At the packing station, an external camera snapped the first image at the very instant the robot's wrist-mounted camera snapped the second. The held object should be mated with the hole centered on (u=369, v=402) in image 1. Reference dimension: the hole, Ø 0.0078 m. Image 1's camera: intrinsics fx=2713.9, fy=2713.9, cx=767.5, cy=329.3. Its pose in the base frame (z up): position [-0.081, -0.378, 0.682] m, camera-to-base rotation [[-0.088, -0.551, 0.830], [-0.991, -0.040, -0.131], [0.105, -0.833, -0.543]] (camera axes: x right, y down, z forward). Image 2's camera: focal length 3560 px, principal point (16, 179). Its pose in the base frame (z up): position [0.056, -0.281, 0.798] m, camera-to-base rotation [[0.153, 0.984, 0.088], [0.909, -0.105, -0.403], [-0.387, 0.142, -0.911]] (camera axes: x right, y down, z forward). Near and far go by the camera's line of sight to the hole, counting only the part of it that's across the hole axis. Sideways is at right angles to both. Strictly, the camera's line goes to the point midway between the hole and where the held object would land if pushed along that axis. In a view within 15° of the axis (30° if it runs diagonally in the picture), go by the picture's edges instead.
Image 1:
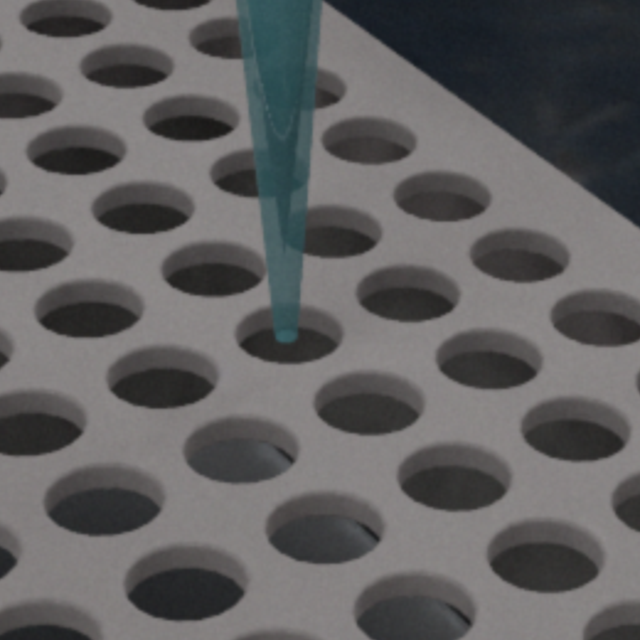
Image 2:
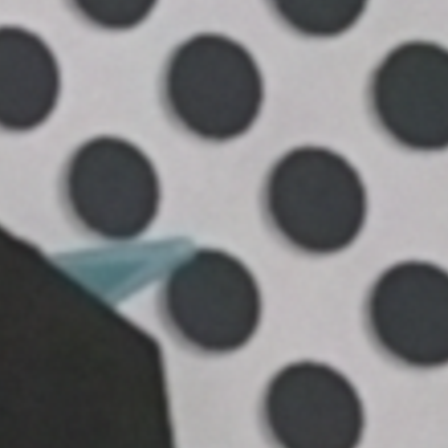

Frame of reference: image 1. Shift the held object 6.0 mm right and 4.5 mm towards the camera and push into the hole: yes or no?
No. Tilt the held object's rear end 2° away from the camera, pivoting on its leading end. Then make that move, and slide it straight in.
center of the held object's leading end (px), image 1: (286, 336)
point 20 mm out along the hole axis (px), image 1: (376, 159)
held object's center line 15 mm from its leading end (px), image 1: (282, 160)
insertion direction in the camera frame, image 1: [-0.11, 0.83, 0.54]
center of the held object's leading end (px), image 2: (186, 247)
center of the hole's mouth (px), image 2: (108, 190)
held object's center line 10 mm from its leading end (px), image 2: (136, 265)
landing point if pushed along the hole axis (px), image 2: (198, 241)
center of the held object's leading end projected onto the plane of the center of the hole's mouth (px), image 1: (285, 365)
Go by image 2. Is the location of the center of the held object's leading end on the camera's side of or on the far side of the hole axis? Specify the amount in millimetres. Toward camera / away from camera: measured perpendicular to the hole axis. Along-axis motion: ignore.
4.7 mm to the camera's side
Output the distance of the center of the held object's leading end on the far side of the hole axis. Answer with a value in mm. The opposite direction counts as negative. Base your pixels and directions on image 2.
-4.7
